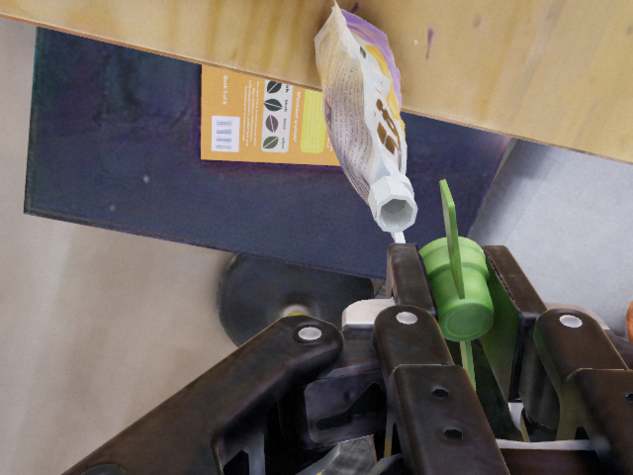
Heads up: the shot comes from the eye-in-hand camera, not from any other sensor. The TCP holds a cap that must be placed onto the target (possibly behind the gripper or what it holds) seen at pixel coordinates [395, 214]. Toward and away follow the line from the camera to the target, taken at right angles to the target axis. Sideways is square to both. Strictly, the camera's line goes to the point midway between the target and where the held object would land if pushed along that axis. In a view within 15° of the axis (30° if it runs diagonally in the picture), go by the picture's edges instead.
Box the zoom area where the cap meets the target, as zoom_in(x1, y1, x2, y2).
zoom_in(350, 150, 560, 360)
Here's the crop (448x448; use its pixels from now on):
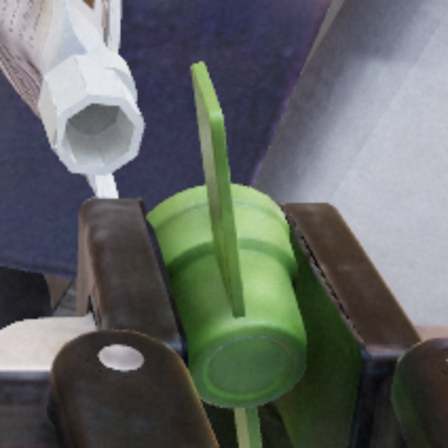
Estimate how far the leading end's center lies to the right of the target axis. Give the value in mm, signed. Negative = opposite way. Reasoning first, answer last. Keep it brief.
Leading end at [207, 242], target at [97, 135]
Gap along the axis ≈ 28.1 mm
Pushed straight on, it lands at [155, 129]
Its miss has a component of 55.7 px to the right
Scale that way ≈ 7.68 px/mm
Offset = 55.7 / 7.68 = 7.3 mm
So: +7.3
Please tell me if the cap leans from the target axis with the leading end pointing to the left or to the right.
right
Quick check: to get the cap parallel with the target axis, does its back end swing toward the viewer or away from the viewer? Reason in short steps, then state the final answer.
If it were straight, the cap would be seen about 36° from end-on
It's seen about 44° from end-on
Its back end leans 44 - 36 = 8° away from the viewer, so its leading end points toward the viewer
So: toward
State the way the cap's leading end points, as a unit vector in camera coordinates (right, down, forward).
[-0.07, -0.63, 0.77]
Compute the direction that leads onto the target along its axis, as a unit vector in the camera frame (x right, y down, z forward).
[-0.08, -0.50, 0.86]
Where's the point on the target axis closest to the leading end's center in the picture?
[141, 250]
